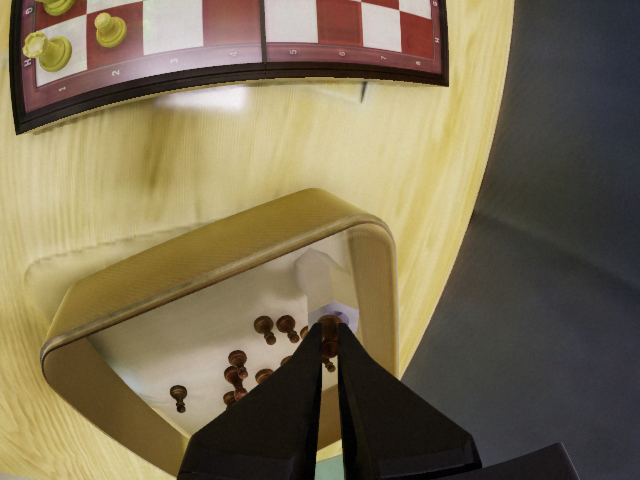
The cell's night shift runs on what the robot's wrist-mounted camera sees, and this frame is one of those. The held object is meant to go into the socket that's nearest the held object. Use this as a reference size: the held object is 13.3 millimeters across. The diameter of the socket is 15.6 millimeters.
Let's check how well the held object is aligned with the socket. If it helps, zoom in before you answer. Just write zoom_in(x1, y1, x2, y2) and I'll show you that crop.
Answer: zoom_in(270, 250, 400, 380)
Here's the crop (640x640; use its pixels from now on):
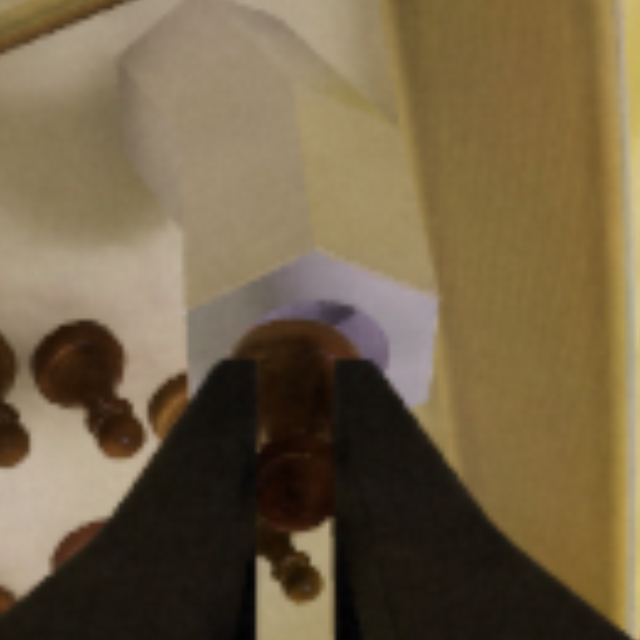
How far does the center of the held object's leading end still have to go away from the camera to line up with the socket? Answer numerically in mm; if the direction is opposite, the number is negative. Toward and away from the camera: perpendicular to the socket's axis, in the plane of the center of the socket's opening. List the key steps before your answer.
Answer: Leading end at [293, 377], socket at [311, 358]
Gap along the axis ≈ 10.5 mm
Pushed straight in, it lands at [285, 300]
Its miss has a component of 60.7 px towards the camera
Scale that way ≈ 7.42 px/mm
Offset = 60.7 / 7.42 = 8.2 mm
Answer: +8.2
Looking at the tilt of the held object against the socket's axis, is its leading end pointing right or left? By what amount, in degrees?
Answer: 3 degrees right
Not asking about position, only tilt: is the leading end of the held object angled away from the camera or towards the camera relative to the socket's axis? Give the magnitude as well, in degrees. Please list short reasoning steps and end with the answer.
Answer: If it were straight, the held object would be seen about 45° from end-on
It's seen about 33° from end-on
Its tail end leans 45 - 33 = 12° towards the camera, so its leading end points away from the camera
Answer: 12 degrees away
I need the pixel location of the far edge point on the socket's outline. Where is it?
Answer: [317, 412]
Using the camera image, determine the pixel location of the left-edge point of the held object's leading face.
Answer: [220, 382]
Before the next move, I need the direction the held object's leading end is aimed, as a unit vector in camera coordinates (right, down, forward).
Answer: [0.03, -0.27, 0.96]
